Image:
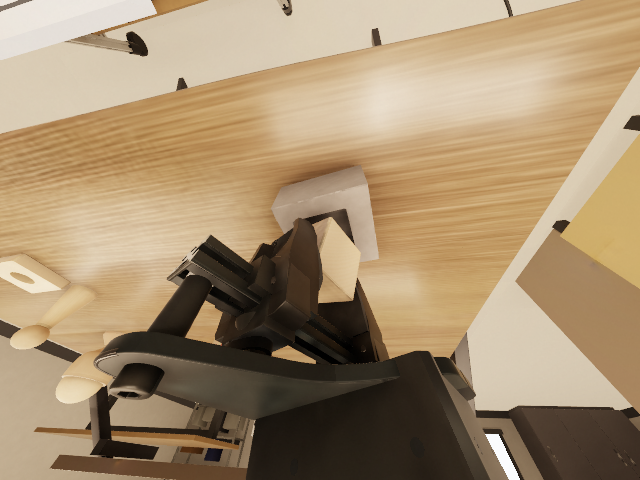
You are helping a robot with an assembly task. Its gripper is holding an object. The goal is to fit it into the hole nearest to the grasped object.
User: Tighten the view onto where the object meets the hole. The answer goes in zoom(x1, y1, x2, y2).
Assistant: zoom(270, 180, 390, 300)
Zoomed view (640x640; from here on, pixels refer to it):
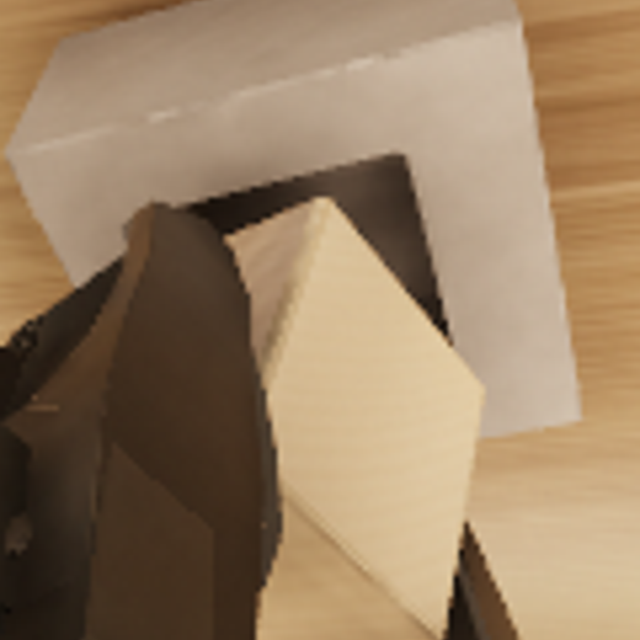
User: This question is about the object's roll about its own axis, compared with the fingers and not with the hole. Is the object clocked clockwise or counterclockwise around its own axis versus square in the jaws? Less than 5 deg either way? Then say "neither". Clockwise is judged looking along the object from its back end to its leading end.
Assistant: neither
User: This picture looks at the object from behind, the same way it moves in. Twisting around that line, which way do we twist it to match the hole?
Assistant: Clockwise.
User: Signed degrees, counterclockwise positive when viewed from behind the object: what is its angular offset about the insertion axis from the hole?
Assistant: +20
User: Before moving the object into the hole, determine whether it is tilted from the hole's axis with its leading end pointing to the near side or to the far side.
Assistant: near side
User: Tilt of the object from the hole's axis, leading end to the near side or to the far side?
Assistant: near side
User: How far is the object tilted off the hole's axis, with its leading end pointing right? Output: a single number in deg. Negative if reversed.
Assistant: 13
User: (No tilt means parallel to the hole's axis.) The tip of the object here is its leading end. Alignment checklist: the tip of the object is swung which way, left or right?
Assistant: right
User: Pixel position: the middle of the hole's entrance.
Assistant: (296, 306)
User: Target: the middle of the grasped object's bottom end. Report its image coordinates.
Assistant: (298, 334)
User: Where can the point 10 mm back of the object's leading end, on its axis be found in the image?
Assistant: (274, 406)
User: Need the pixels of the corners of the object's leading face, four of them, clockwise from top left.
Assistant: (112, 279), (327, 191), (491, 391), (277, 441)
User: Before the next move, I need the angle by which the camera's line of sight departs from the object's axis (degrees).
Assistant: 51 deg
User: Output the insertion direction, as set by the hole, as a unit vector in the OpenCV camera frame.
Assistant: [0.05, -0.63, 0.78]
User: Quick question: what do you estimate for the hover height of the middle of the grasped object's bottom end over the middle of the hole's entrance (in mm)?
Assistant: 5 mm
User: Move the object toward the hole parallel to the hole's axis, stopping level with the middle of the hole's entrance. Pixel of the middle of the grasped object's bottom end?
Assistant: (299, 309)
